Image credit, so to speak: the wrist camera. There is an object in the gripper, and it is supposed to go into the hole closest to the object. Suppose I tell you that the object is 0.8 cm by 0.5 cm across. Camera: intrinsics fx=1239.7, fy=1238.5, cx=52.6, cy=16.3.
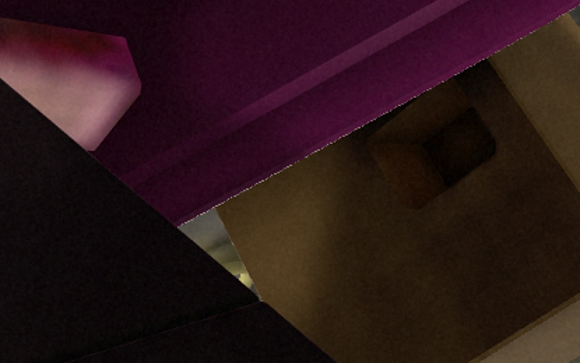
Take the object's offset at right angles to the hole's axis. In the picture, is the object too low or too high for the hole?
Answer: It's too high in the picture.

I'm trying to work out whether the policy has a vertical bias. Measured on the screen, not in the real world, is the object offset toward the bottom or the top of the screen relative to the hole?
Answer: Top

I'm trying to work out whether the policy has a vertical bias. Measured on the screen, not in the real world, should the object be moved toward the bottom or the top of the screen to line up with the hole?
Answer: Bottom

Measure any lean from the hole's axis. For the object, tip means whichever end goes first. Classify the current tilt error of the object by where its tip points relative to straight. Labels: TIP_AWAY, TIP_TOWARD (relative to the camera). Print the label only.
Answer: TIP_TOWARD

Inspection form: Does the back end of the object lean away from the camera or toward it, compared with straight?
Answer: The back end leans 14° away from the camera.

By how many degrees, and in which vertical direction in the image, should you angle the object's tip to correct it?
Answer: 3° up

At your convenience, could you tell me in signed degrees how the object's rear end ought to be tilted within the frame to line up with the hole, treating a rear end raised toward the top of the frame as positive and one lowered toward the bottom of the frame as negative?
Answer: -3°

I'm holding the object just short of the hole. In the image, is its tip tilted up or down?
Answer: Down

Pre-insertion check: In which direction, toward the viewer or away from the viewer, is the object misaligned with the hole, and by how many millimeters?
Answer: Toward the viewer, 2.4 mm

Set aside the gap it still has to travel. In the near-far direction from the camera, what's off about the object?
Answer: It's too near the camera.
